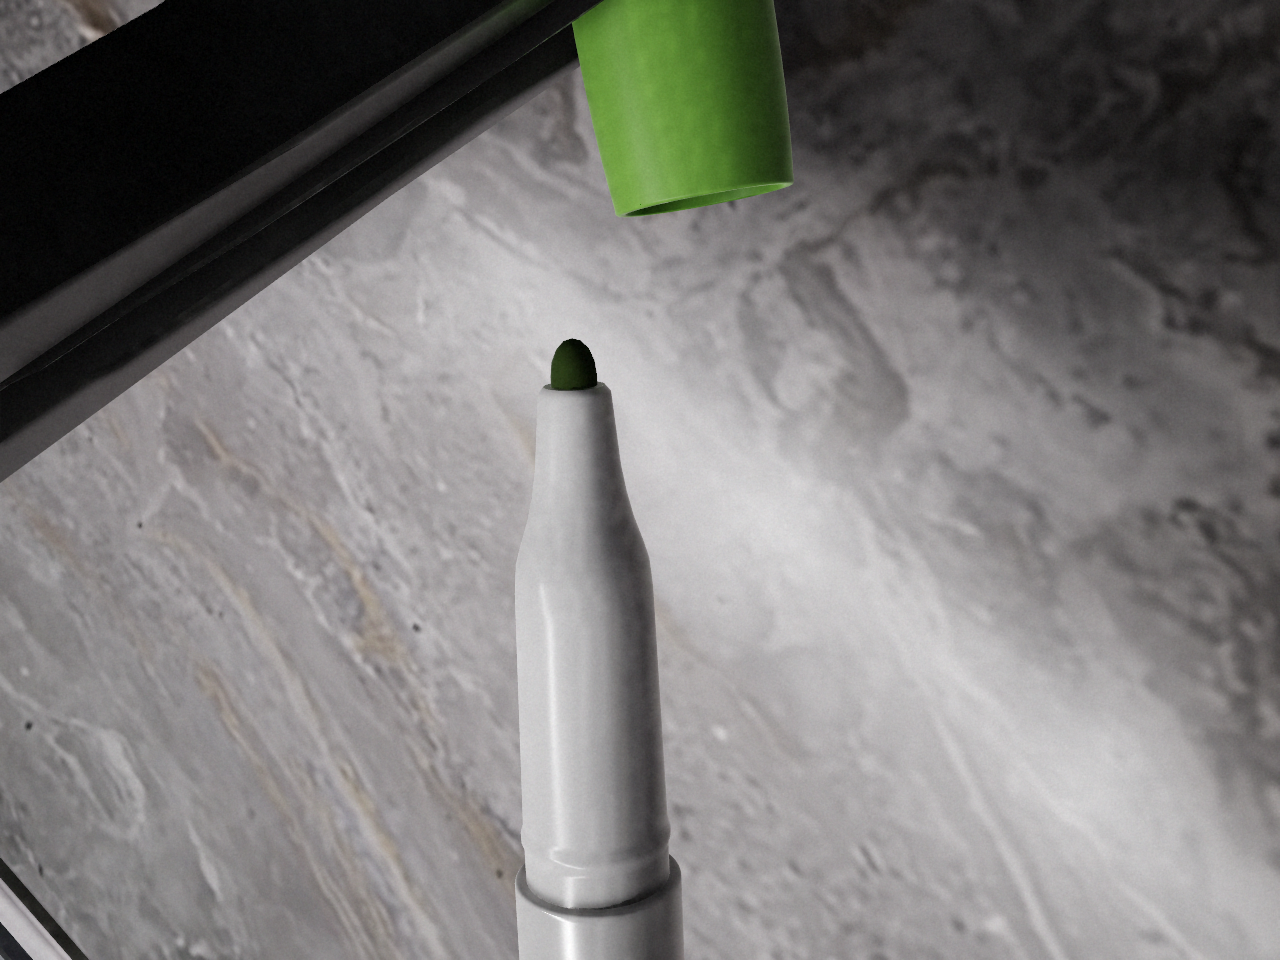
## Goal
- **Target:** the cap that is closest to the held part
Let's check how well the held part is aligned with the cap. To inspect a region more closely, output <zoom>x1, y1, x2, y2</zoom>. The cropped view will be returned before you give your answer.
<zoom>180, 110, 960, 890</zoom>
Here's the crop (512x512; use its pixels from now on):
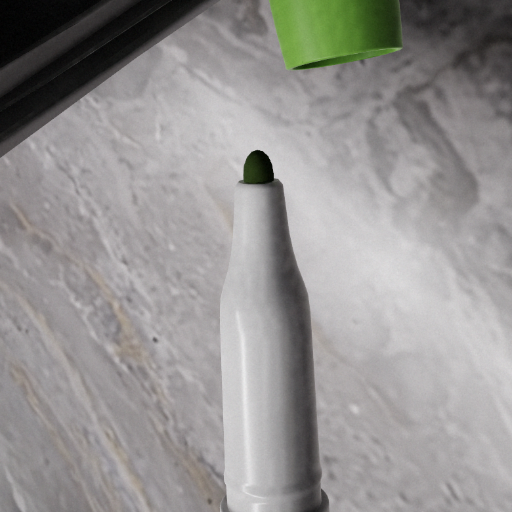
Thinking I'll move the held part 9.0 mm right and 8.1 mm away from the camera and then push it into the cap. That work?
No. Swing the held part's tail end 8° right and 7° towards the camera, pivoting on its leading end. Then make that move, and push it straight in.
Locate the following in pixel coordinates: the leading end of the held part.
(257, 149)
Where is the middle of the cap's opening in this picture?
(344, 59)
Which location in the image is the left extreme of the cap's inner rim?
(293, 68)
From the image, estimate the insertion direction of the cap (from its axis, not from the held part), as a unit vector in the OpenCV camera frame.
[-0.18, -0.98, -0.11]
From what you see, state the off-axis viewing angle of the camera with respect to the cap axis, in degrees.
86°
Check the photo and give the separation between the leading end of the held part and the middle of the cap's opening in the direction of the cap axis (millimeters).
6.6 mm
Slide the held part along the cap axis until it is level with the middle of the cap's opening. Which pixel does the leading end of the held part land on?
(242, 71)
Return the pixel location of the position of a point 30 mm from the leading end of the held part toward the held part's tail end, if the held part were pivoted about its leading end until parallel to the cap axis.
(320, 488)
